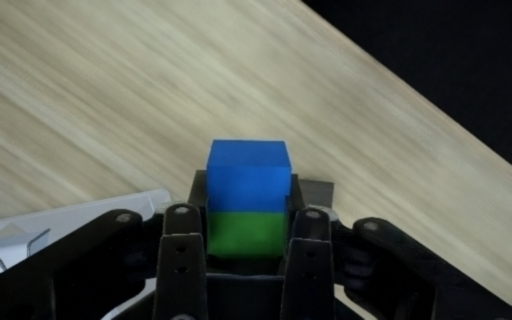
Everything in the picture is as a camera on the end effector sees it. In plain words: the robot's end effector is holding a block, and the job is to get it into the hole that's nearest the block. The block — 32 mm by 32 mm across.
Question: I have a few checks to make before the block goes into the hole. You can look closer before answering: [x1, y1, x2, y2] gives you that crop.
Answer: [120, 90, 320, 290]
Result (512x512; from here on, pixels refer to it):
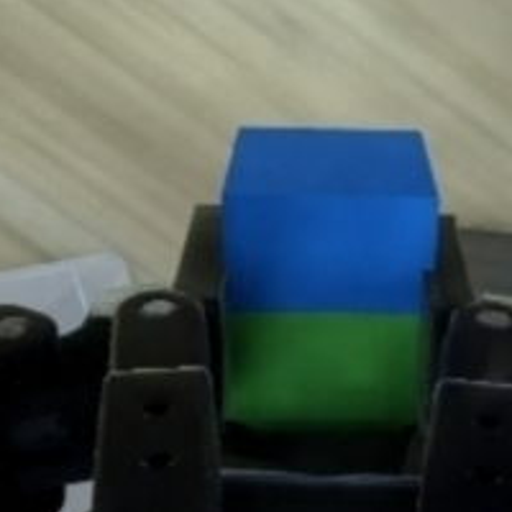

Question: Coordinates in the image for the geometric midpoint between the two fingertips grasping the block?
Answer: (328, 260)

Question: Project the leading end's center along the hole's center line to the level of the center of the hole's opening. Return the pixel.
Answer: (324, 407)

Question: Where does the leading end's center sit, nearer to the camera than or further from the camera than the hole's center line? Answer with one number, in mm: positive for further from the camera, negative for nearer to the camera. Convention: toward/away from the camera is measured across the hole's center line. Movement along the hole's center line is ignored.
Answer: 1.9

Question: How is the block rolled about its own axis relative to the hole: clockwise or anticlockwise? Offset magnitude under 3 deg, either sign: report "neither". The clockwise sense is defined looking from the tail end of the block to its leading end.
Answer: anticlockwise

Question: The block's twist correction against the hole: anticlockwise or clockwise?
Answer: The twist correction is clockwise.

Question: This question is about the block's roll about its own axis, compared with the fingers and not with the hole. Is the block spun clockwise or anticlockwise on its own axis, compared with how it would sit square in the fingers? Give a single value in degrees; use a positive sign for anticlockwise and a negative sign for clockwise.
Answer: 1

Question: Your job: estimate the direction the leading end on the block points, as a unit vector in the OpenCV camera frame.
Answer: [-0.03, 0.94, 0.35]

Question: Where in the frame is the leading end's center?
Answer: (324, 393)

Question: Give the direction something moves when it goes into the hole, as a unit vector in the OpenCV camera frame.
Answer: [-0.03, 0.95, 0.31]

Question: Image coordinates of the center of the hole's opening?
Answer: (321, 413)
